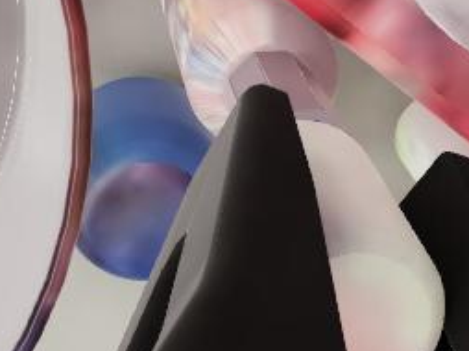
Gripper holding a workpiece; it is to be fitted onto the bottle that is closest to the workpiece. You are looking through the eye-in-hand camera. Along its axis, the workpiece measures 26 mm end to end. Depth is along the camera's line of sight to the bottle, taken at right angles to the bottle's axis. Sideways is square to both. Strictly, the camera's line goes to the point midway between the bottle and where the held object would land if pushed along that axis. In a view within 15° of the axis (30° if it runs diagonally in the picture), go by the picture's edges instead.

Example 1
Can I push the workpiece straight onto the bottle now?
No. Shift the workpiece 0.0026 m to the right and 0.0063 m further from the camera. Then slide it straight on.

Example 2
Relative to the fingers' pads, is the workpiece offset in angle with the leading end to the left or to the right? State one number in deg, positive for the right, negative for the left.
-1

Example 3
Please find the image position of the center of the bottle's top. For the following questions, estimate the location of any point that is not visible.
(301, 156)

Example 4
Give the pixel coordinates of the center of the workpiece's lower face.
(292, 192)

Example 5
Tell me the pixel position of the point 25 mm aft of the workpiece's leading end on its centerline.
(347, 321)

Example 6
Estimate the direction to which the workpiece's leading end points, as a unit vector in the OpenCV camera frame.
[-0.18, -0.39, 0.90]

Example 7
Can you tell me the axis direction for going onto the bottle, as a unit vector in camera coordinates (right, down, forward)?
[-0.19, -0.39, 0.90]

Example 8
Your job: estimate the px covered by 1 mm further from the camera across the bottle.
7.5

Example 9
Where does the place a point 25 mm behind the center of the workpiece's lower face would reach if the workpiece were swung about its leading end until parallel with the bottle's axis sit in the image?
(349, 322)

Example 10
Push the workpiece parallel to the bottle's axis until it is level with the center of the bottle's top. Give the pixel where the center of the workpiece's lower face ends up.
(262, 121)
